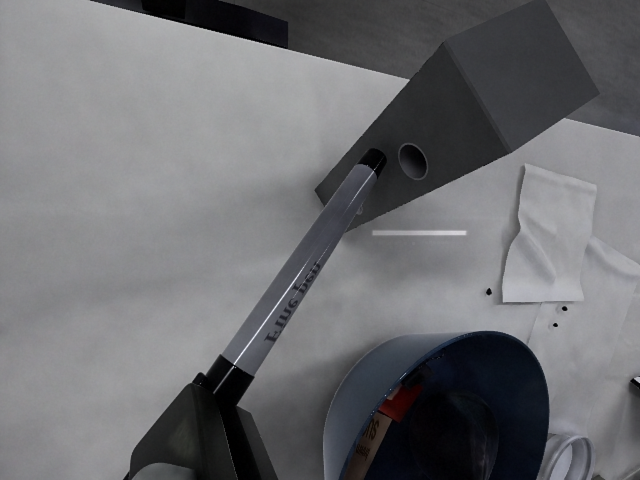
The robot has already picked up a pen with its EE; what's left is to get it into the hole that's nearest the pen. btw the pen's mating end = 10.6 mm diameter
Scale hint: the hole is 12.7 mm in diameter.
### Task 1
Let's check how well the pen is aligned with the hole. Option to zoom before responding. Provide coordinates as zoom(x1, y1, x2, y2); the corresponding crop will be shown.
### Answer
zoom(260, 50, 470, 260)
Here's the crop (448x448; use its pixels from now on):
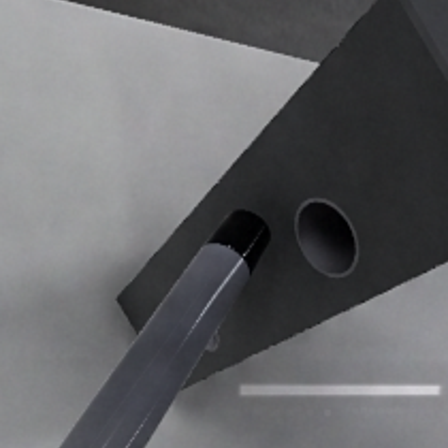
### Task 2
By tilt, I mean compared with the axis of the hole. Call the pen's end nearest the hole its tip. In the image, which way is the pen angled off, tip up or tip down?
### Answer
Tip up
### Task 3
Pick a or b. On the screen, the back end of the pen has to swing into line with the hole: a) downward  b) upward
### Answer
b
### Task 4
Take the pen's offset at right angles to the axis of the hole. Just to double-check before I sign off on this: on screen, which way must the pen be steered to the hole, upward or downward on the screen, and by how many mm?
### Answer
Downward, 8 mm
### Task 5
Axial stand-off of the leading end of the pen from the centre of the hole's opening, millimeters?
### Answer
4 mm
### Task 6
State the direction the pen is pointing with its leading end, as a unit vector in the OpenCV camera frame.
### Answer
[0.52, -0.78, 0.35]
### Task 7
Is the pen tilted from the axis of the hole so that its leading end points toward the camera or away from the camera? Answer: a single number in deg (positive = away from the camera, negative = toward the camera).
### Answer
7
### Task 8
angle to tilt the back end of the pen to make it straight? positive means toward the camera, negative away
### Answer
-7°
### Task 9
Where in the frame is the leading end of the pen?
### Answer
(249, 226)
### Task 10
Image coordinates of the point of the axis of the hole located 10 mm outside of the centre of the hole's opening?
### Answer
(280, 265)
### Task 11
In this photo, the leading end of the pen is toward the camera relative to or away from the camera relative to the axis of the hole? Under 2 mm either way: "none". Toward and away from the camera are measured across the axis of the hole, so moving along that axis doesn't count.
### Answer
away
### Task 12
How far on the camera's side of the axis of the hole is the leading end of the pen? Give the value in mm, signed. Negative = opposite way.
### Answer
-11
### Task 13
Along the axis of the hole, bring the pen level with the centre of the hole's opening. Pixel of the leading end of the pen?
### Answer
(268, 216)
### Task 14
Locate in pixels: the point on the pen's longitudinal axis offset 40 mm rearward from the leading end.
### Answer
(132, 402)
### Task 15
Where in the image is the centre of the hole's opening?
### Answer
(325, 238)
